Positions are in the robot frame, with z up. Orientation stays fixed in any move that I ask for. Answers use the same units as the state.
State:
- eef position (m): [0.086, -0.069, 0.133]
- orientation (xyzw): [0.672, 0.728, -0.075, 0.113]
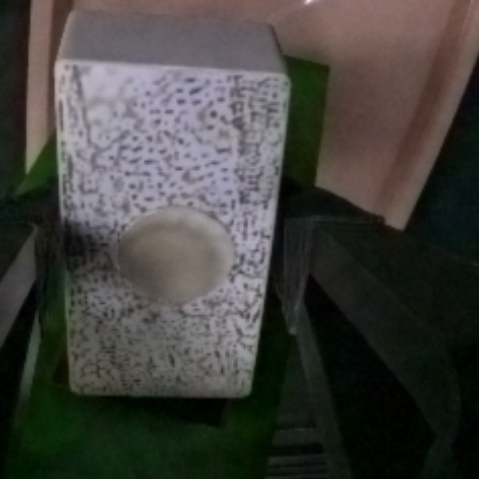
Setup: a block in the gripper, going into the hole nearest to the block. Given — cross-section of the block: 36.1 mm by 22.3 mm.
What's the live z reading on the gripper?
0.133 m
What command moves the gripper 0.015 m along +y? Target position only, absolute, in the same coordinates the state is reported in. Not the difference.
[0.086, -0.054, 0.133]
